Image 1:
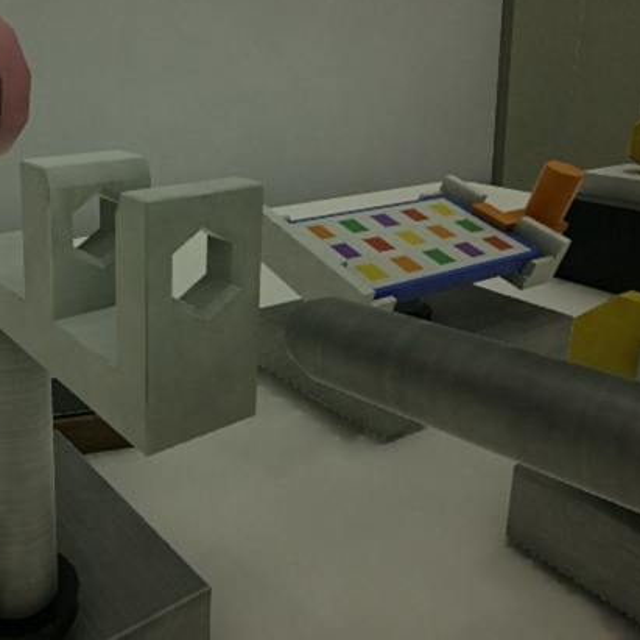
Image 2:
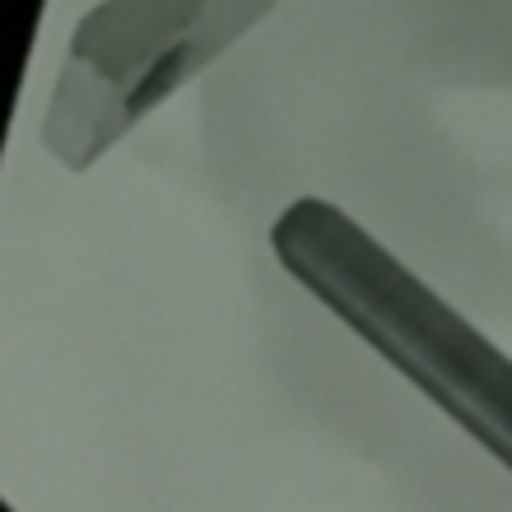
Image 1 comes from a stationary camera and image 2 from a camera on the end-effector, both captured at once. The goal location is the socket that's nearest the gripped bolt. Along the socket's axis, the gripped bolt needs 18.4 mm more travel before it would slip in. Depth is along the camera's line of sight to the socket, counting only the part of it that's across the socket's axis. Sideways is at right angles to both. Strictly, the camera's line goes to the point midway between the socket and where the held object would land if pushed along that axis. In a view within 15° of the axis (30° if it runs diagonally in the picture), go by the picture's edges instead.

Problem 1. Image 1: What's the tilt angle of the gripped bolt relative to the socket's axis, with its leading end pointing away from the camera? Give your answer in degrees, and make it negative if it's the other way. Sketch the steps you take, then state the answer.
Leading end at (301, 329)
20 mm back along its center line: (523, 405)
If it were straight, that would be at (510, 423)
The difference has a component of 6.6 px away from the camera
At about 6.41 px/mm, that's 6.6 / 6.41 = 1.0 mm
Its tail end leans asin(1.0 / 20) = 3° that way, so its leading end points towards the camera
Answer: -3
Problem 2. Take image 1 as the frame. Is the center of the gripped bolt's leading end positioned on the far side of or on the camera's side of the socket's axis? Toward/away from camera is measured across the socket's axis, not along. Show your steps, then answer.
Image 1: leading end at (301, 329), socket at (207, 272)
Image 2: leading end at (287, 216), socket at (161, 76)
Let g be the gap along the axis, d the offset away from image 1's camera, and s the offset downward in image 1
s ≈ 1.5 mm
In image 1 it looks 10.3 mm out along the axis: 0.68 g + 0.73 d - 0.01 s = 10.3
In image 2 it looks 18.5 mm out along the axis: 0.98 g - 0.11 d + 0.18 s = 18.5
Solving: g = 18.3 mm, d = -2.9 mm
Answer: Camera's side
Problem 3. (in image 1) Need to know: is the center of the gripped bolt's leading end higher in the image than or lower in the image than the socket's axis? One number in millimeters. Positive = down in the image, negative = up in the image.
1.5
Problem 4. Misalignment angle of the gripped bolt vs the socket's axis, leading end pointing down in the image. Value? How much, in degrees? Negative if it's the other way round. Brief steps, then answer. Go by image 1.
Leading end at (301, 329)
20 mm back along its center line: (523, 405)
If it were straight, that would be at (510, 423)
The difference has a component of 21.3 px up in the image
At about 13.89 px/mm, that's 21.3 / 13.89 = 1.5 mm
Its tail end leans asin(1.5 / 20) = 4° that way, so its leading end points down in the image
Answer: 4
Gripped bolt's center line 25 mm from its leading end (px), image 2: (476, 384)
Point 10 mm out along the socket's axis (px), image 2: (234, 143)
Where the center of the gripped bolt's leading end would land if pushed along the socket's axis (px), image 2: (153, 93)
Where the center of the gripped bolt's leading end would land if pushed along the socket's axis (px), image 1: (185, 276)
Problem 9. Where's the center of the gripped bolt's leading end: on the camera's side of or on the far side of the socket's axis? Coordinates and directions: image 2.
Far side
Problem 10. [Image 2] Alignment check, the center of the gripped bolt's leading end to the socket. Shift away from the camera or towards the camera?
Towards
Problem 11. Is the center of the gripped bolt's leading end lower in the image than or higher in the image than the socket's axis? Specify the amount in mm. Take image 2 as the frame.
Lower, 1.8 mm
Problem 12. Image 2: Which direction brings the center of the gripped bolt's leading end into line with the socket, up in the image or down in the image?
Up
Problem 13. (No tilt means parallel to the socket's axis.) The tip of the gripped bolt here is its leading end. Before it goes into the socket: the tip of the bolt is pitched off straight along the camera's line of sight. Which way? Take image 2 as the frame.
Away from the lens
